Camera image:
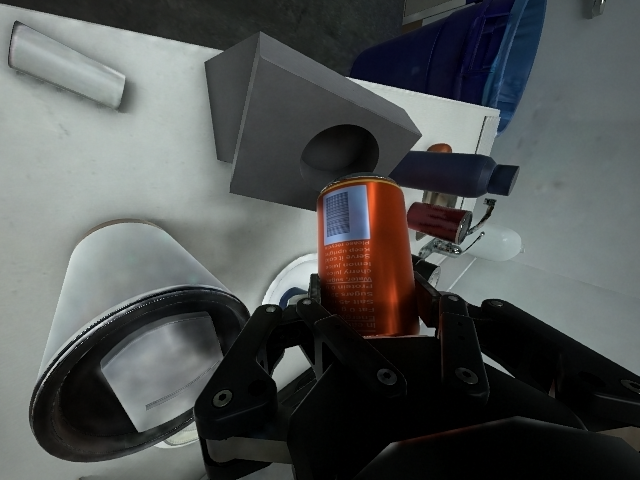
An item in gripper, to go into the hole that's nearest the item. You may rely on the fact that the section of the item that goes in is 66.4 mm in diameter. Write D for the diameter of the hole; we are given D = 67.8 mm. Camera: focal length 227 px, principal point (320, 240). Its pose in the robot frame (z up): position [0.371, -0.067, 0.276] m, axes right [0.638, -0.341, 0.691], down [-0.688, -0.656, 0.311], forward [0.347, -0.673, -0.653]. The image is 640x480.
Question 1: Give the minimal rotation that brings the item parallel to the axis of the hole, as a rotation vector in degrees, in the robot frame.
[-14, 13, -9]
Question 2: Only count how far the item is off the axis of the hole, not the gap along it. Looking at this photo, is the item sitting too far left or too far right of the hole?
It's sitting too far right.
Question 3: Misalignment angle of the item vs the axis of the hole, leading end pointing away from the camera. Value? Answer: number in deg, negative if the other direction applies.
-16.6
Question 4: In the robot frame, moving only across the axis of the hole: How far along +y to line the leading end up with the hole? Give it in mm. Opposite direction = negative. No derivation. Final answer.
+6.5
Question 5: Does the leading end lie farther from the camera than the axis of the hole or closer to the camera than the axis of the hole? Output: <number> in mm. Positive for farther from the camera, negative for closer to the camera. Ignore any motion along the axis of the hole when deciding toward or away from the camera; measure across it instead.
+6.8
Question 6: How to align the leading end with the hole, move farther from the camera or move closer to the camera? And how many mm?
6.8 mm closer
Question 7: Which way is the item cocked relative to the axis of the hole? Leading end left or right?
right
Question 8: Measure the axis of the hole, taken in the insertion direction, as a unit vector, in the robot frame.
[0.66, 0.21, -0.72]
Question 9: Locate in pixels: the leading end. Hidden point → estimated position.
(358, 189)
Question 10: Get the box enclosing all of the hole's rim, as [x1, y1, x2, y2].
[299, 124, 379, 193]
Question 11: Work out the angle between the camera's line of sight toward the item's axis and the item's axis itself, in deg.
63.5
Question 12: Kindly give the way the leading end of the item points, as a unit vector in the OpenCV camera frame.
[-0.01, -0.97, 0.25]
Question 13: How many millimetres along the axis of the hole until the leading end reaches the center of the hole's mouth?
28.5 mm
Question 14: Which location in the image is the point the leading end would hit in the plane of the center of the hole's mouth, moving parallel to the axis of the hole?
(350, 166)
